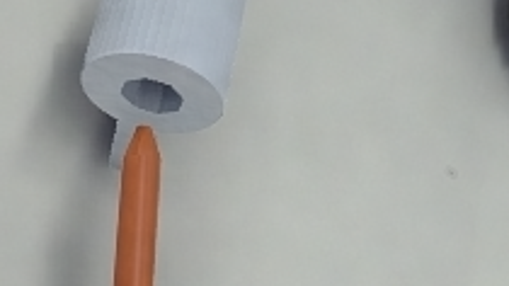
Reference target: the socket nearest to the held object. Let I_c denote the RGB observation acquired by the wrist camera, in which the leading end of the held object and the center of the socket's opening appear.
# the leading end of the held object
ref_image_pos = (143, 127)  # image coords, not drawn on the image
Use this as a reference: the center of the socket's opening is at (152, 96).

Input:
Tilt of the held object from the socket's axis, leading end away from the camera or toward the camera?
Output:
Toward
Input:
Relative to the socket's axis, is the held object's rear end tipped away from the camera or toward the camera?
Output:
Away
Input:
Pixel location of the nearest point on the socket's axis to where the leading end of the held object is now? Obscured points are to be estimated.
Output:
(140, 143)
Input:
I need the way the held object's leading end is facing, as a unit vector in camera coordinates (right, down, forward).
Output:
[0.06, -0.98, 0.20]
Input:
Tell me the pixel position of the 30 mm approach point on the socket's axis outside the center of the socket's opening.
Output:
(116, 246)
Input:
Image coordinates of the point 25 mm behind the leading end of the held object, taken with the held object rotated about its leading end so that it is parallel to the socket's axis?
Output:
(111, 262)
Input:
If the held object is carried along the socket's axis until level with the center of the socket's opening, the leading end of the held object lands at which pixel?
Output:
(155, 78)
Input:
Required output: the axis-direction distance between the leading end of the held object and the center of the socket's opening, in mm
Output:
10 mm
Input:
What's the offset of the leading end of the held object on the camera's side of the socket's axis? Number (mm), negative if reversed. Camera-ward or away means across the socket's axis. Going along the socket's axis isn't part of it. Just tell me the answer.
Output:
+6
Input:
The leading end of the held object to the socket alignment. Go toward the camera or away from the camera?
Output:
Away
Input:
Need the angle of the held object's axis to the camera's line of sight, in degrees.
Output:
69°
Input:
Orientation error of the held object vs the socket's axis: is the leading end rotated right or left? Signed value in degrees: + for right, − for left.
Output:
-9
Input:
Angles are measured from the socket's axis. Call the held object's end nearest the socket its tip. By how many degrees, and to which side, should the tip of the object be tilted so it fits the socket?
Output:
9° to the right
